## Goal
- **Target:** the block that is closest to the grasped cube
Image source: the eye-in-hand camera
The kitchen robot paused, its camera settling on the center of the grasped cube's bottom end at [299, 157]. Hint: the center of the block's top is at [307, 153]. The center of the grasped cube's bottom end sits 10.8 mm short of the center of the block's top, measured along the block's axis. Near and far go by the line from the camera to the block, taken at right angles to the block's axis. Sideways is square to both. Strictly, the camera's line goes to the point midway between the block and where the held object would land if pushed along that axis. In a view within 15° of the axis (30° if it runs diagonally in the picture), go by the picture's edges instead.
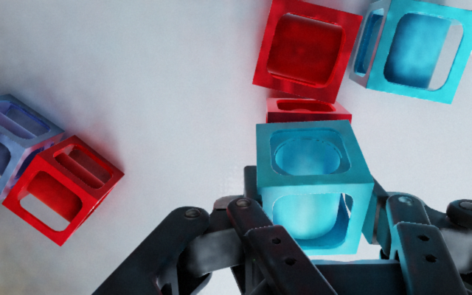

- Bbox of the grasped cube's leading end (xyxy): [255, 119, 348, 189]
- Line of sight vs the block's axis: 20°
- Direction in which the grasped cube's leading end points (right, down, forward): [0.00, -0.60, 0.80]
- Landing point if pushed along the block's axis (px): [297, 150]
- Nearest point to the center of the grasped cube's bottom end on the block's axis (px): [309, 159]
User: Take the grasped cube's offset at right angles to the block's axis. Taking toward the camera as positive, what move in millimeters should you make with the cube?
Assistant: -3 mm
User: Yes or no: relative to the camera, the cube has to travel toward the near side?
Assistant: No
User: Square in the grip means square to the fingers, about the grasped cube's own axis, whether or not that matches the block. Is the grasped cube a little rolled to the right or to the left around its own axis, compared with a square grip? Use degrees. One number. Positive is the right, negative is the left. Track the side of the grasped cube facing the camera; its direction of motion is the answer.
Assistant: -2
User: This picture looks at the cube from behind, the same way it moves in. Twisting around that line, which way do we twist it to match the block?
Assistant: Clockwise.
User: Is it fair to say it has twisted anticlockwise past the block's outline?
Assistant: Yes
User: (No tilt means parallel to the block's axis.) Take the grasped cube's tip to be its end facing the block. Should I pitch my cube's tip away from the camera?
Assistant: Yes.
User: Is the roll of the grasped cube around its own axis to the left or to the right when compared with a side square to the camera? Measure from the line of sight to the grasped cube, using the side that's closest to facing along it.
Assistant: Right
